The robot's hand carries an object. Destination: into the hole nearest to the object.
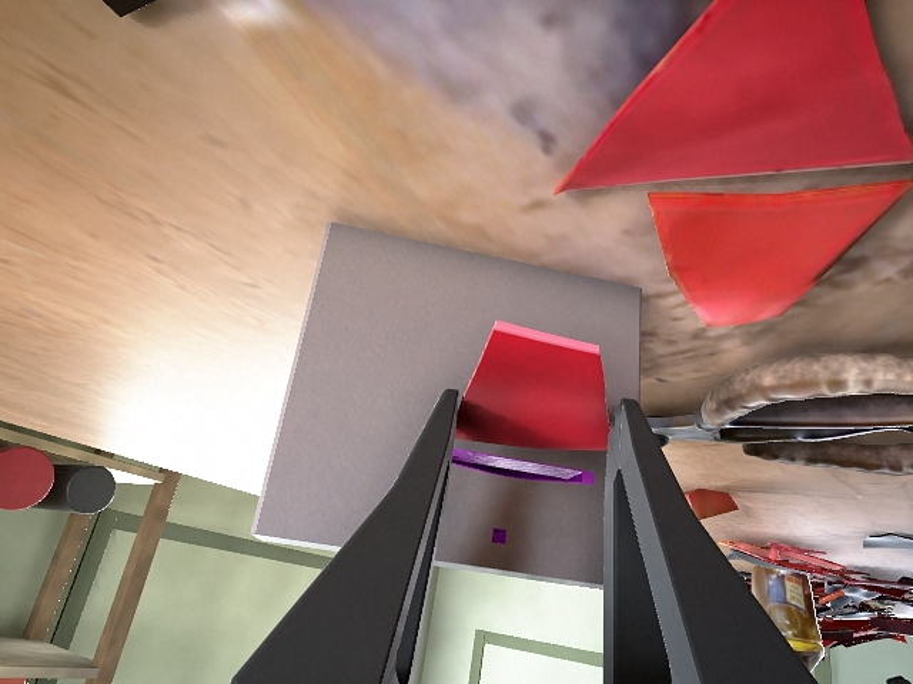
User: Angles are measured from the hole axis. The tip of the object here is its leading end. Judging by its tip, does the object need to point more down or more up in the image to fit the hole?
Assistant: up
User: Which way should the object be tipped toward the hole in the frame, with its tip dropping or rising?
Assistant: rising
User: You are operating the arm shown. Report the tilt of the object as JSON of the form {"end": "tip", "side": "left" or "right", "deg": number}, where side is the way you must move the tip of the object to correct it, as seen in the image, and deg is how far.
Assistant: {"end": "tip", "side": "left", "deg": 13}
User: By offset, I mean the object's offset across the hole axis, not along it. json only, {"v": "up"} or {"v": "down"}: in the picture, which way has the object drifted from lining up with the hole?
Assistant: {"v": "up"}
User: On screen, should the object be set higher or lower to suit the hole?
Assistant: lower
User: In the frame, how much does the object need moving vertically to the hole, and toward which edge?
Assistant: 3.6 mm, toward the bottom edge
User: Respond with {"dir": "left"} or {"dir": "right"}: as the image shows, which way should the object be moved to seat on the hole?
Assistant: {"dir": "left"}
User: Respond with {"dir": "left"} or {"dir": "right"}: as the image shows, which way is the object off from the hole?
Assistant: {"dir": "right"}
